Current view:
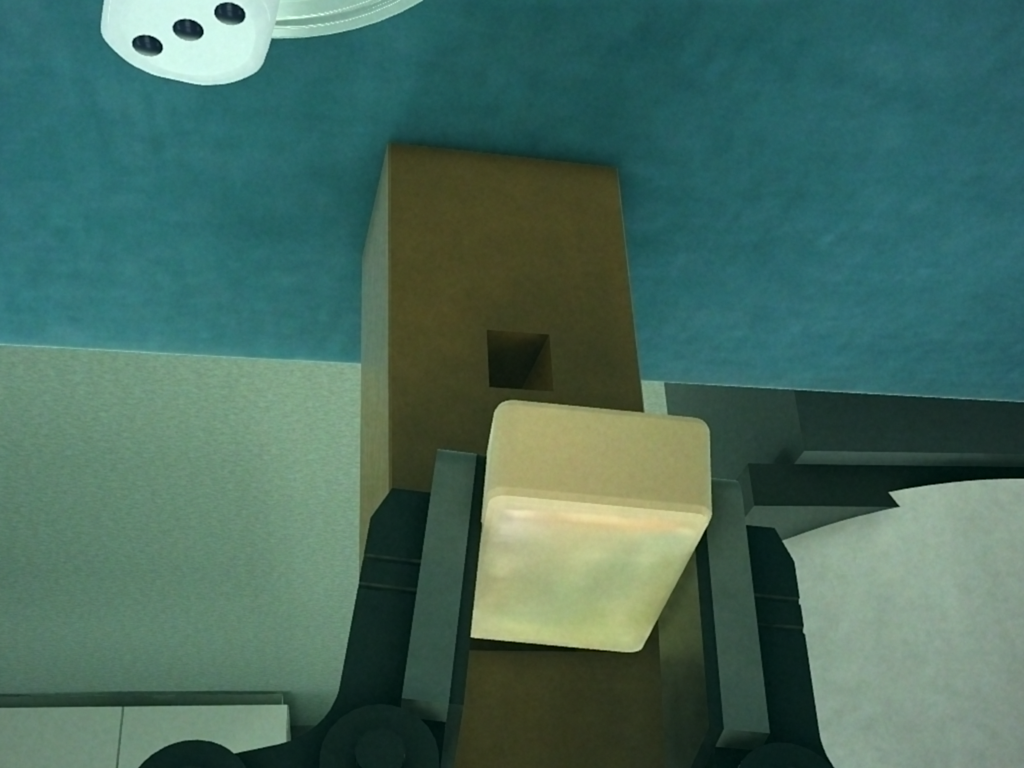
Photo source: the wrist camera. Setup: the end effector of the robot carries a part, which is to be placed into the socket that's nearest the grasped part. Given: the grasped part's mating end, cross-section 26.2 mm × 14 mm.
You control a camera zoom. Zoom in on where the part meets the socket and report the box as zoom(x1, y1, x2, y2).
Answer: zoom(350, 298, 820, 768)
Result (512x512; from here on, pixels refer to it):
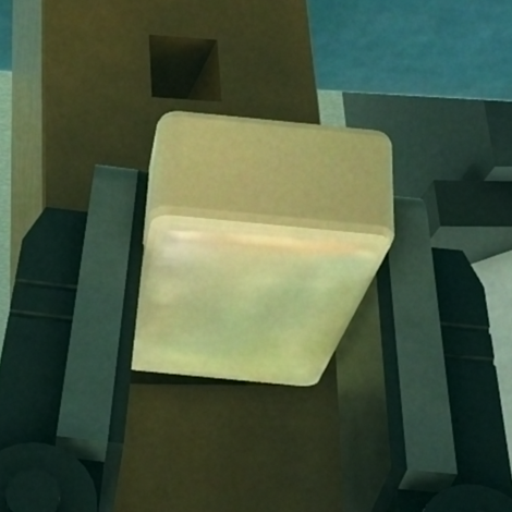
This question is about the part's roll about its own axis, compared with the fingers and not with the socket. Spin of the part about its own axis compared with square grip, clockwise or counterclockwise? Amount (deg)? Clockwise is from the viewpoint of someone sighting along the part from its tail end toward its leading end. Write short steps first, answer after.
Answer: Across its leading end, its midline runs from (124, 323) to (312, 345)
Square in the fingers, that would run from (124, 324) to (312, 344)
So it's rolled about 0°
So: 0°
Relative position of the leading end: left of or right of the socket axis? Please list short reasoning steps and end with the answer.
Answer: Leading end at (218, 334), socket at (200, 330)
Gap along the axis ≈ 19.8 mm
Pushed straight in, it lands at (184, 376)
Its miss has a component of 16.8 px left
Scale that way ≈ 6.59 px/mm
Offset = 16.8 / 6.59 = 2.5 mm
So: left
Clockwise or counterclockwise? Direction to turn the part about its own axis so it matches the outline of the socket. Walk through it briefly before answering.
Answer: Across its leading end, its midline runs from (124, 323) to (312, 345)
Matched to the socket, that would run from (124, 336) to (311, 332)
So it's rolled about 8° clockwise
So: counterclockwise
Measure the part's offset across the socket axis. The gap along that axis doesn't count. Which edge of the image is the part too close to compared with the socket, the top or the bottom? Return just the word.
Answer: bottom
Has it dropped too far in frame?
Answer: Yes
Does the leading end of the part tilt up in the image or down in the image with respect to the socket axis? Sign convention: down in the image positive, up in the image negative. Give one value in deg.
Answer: 6
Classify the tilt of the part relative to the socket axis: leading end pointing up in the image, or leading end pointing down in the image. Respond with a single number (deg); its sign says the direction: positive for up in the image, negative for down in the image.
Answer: -6
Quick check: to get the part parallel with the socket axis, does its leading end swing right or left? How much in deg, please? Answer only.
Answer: left, 7°
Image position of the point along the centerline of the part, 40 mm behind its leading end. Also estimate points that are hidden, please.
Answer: (266, 181)
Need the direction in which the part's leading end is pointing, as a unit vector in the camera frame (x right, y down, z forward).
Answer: [-0.10, 0.57, 0.82]
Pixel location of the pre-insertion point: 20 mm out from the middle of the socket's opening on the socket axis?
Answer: (236, 284)
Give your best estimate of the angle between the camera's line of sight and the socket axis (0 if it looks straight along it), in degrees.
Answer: 23°
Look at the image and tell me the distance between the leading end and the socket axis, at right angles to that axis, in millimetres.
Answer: 7.7 mm
